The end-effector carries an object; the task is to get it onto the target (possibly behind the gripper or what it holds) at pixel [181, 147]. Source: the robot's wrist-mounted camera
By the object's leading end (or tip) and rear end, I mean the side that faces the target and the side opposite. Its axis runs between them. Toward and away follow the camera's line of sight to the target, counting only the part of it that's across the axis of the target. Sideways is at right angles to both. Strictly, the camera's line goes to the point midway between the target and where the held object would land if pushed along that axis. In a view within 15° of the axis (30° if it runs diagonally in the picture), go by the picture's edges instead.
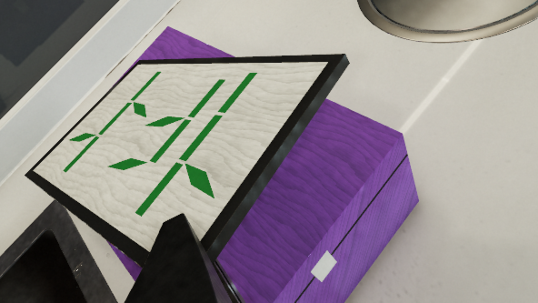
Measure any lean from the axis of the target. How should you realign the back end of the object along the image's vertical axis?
Tilt it down
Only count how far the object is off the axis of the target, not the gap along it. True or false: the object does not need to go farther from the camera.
False
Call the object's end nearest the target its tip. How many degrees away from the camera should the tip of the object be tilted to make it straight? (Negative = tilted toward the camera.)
15°
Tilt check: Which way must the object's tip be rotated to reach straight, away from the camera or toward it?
The tip must be rotated 15° away from the camera.
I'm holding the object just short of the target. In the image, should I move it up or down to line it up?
up
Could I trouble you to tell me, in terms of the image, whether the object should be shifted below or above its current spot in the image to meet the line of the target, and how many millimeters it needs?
Above, 4.6 mm
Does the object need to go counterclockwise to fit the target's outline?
No
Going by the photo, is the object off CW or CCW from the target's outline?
It's off 12° CCW.
